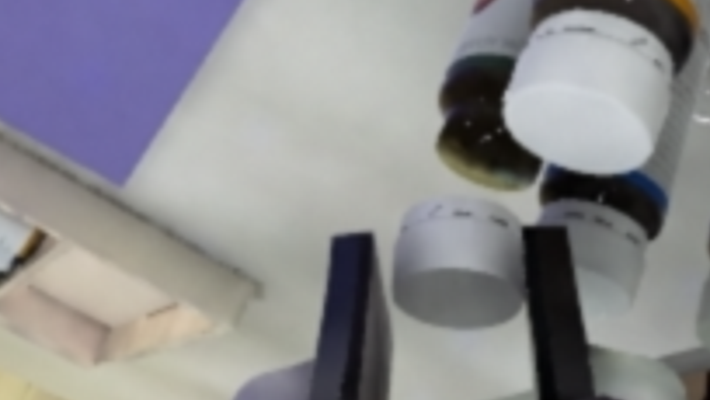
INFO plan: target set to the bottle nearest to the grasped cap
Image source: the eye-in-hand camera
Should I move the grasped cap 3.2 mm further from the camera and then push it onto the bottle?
No. That move goes the wrong way. Tilt the grasped cap's rear end 14.4° to the left and 8.3° further from the camera, pivoting on its leading end. Move the grasped cap 3.2 mm nearer to the camera. Then slide it straight on.
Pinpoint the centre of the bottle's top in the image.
[486, 161]
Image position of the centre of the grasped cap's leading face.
[461, 229]
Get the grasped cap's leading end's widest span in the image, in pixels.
123
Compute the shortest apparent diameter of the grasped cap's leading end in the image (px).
65
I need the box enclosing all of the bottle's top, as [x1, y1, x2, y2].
[435, 130, 538, 191]
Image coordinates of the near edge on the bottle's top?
[495, 136]
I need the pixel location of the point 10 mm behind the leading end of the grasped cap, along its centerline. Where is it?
[458, 282]
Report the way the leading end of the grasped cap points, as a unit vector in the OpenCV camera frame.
[0.10, -0.82, 0.57]
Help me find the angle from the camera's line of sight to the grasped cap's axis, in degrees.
58.5
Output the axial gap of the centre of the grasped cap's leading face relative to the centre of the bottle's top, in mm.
11.9
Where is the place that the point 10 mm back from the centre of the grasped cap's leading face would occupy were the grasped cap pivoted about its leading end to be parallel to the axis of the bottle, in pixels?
[442, 281]
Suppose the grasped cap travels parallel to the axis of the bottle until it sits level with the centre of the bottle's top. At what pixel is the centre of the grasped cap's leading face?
[484, 170]
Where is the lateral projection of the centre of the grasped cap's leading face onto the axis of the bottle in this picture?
[463, 221]
